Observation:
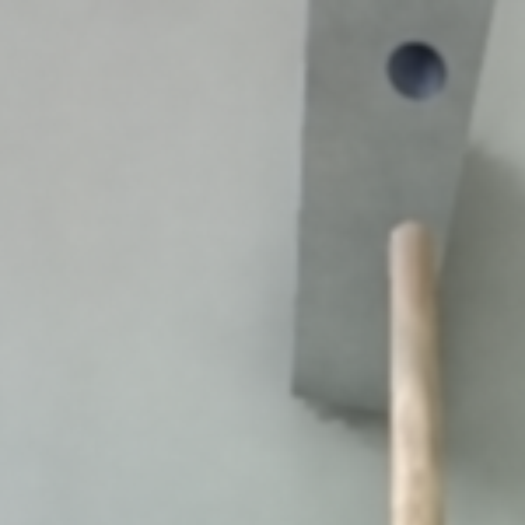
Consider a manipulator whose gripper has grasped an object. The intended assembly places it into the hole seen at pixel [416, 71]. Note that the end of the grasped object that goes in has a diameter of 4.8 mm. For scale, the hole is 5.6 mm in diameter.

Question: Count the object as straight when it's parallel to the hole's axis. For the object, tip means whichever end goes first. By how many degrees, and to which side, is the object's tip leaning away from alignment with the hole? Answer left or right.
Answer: 3.7 degrees, left

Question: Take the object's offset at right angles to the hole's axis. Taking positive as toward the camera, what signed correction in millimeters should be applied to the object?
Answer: +8.9 mm
